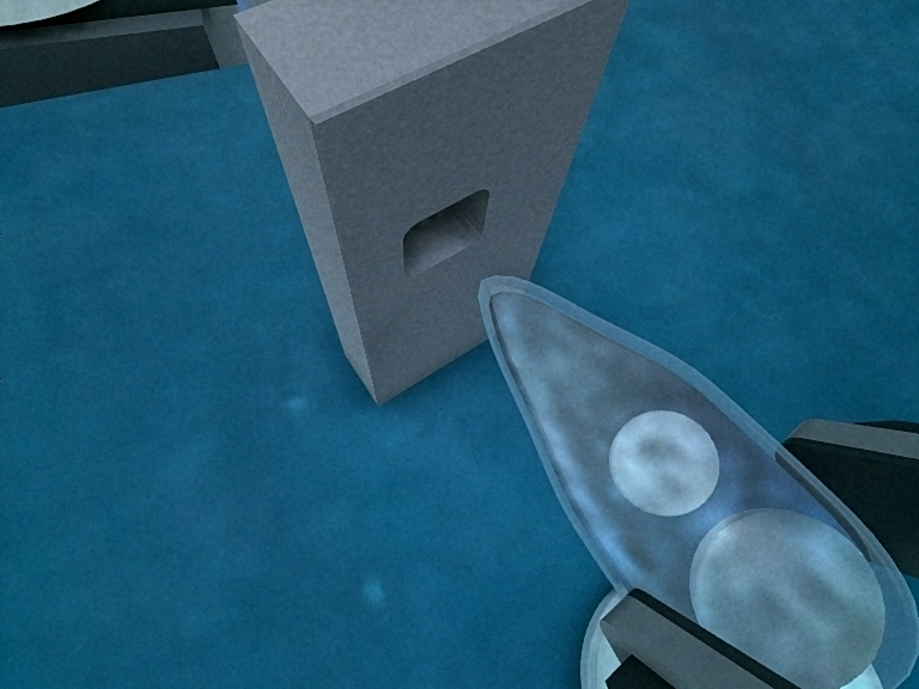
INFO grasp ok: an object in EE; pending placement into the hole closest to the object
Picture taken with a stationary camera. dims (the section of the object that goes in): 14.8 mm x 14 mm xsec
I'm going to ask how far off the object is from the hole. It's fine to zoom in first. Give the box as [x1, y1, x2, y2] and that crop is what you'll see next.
[220, 20, 750, 550]
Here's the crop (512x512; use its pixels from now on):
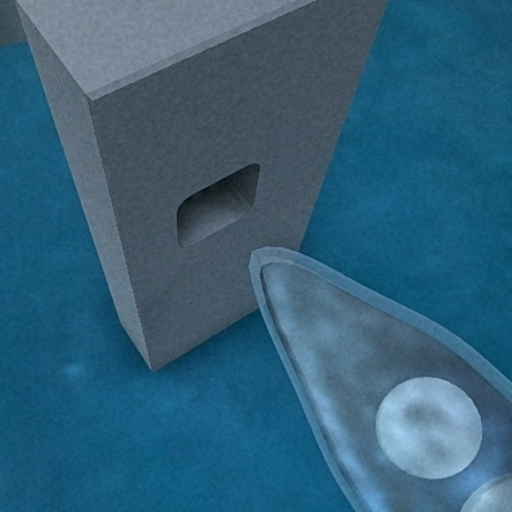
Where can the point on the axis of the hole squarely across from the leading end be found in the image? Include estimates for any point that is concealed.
x=257, y=258
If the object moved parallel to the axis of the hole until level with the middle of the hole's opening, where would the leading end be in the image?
x=218, y=206
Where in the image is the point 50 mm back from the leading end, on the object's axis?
x=444, y=465
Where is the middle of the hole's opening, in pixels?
x=217, y=207
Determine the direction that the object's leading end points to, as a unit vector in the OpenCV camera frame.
[-0.61, -0.73, 0.29]
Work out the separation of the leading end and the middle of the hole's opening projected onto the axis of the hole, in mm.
14 mm
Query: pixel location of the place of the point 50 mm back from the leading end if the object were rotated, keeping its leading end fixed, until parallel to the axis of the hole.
x=428, y=477
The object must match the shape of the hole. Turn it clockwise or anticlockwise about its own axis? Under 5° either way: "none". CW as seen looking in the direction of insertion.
clockwise
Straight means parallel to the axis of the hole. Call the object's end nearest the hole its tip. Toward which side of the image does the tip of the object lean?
Left
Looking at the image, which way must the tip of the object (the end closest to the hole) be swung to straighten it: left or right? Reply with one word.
right
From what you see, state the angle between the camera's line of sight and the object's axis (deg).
70.5°
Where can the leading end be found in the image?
x=258, y=257
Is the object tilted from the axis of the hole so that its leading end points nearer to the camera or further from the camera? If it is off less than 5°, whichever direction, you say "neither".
neither
